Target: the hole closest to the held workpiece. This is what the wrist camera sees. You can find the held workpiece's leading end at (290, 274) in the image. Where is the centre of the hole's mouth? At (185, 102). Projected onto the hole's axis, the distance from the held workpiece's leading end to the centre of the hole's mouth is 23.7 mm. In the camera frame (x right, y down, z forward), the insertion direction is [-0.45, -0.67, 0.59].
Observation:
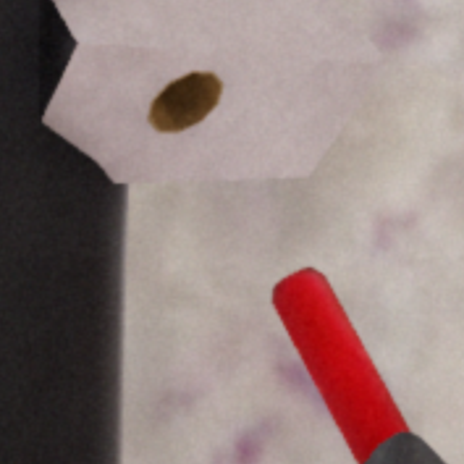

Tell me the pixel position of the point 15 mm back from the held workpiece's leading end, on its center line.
(359, 400)

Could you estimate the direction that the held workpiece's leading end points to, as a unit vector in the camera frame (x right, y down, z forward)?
[-0.44, -0.80, 0.41]

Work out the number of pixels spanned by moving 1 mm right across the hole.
8.8

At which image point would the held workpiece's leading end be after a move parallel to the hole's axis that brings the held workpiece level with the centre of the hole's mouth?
(189, 117)

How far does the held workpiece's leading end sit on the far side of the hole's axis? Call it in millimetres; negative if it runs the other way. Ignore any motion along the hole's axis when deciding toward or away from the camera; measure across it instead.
+2.9

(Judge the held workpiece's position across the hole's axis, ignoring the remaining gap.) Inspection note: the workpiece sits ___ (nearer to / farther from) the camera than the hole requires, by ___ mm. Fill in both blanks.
Farther from, 2.9 mm

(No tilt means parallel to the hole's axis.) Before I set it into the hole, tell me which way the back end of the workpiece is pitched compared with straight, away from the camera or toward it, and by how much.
Away from the camera by 12°

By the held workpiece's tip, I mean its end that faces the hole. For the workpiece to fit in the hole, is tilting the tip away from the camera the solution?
Yes
